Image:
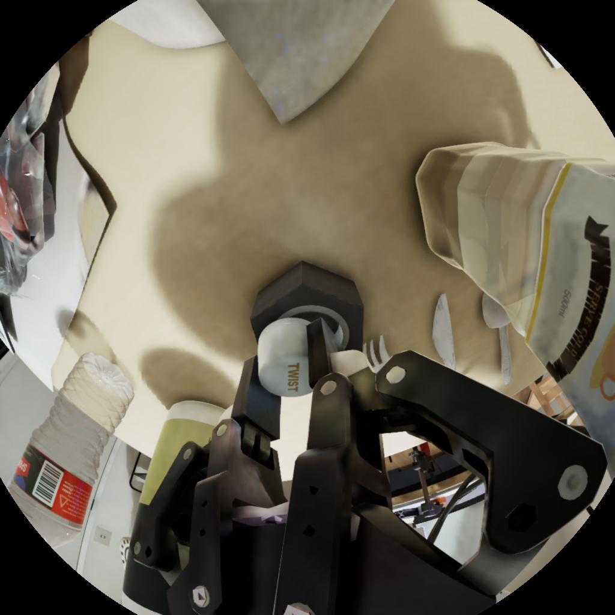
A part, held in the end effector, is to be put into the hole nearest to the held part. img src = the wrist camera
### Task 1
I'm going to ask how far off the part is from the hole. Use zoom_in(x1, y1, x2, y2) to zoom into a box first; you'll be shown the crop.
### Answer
zoom_in(200, 250, 390, 440)
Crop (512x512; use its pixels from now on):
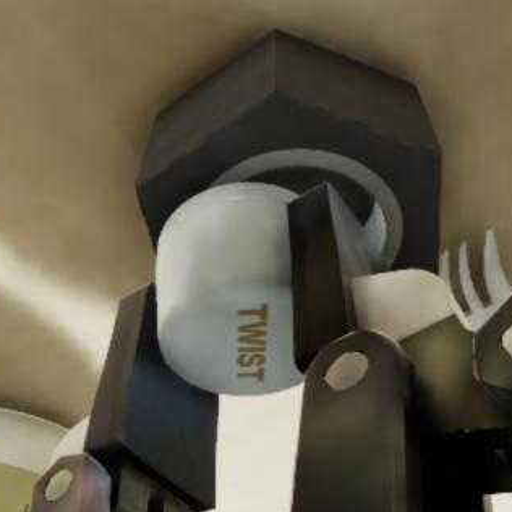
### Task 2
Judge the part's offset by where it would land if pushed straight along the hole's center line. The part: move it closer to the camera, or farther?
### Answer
Closer
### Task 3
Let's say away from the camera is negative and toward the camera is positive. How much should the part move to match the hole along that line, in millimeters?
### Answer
+1 mm
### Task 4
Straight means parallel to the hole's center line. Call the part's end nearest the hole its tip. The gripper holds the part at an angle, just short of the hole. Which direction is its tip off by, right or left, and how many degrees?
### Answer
Left, 5 degrees
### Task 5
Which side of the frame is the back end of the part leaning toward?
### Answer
Right
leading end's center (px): (244, 253)
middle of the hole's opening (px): (296, 241)
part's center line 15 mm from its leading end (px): (248, 315)
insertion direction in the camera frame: [-0.02, -0.55, 0.84]
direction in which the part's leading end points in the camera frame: [-0.10, -0.56, 0.83]
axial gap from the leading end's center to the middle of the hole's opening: 2 mm
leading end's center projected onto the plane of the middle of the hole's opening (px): (244, 246)
